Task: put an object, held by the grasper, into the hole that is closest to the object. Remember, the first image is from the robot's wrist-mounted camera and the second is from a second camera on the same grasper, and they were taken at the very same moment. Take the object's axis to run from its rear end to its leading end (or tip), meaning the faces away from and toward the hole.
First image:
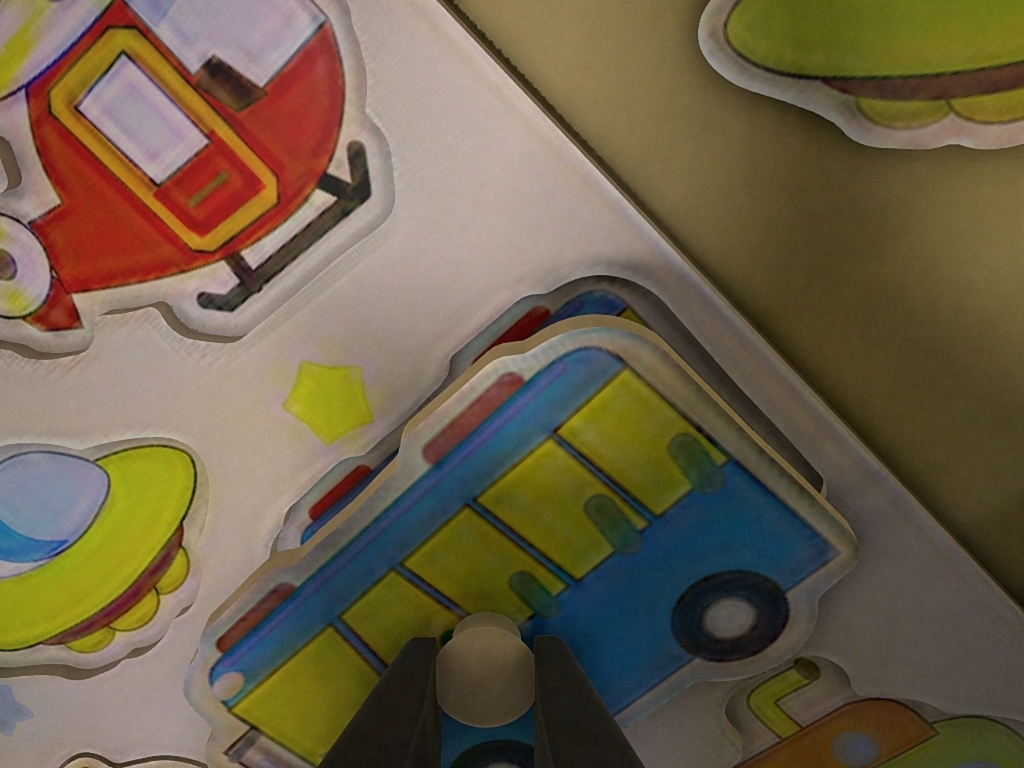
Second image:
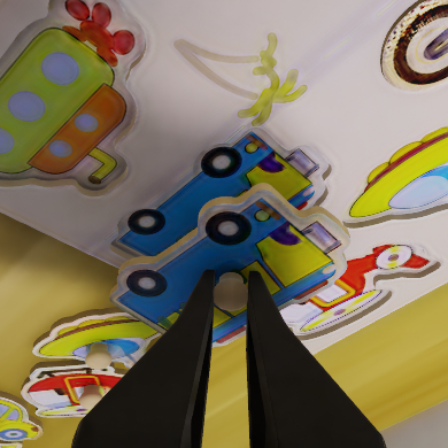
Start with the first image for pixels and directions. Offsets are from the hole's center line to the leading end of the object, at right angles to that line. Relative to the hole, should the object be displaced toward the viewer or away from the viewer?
Away from the viewer

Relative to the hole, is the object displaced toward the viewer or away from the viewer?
Toward the viewer

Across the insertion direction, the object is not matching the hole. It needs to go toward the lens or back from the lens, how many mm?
Back from the lens, 3.2 mm.

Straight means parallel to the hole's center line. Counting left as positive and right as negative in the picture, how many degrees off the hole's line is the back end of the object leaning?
-11°

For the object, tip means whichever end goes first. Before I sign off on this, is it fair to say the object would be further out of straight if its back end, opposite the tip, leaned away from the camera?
Yes

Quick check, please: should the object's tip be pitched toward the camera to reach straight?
No
